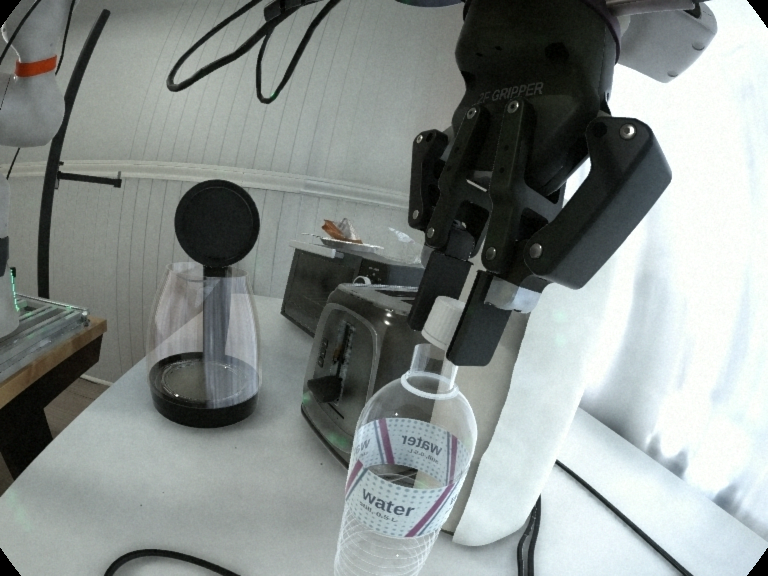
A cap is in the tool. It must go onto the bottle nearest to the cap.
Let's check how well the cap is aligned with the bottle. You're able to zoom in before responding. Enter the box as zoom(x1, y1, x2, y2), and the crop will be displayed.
zoom(390, 290, 500, 400)
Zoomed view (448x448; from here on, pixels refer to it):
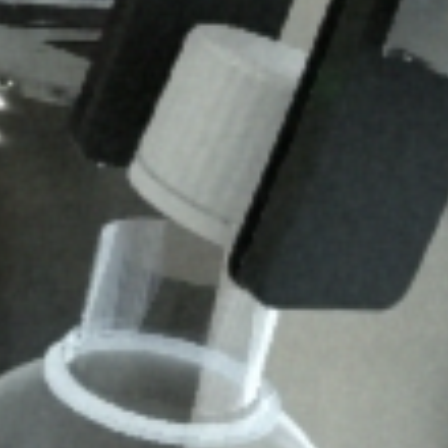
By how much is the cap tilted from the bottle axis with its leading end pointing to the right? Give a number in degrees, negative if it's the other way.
-11
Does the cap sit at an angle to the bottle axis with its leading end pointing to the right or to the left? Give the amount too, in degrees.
left, 11 degrees
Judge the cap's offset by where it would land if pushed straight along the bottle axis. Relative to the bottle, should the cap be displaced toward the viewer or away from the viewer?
Away from the viewer
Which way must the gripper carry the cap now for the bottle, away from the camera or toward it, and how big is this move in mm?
Away from the camera, 3.3 mm.
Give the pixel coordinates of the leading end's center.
[242, 217]
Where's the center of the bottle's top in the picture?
[195, 250]
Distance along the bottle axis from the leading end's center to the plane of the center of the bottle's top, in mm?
6.0 mm
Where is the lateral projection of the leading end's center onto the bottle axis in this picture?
[207, 201]
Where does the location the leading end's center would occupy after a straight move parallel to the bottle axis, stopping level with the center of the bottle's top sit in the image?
[230, 267]
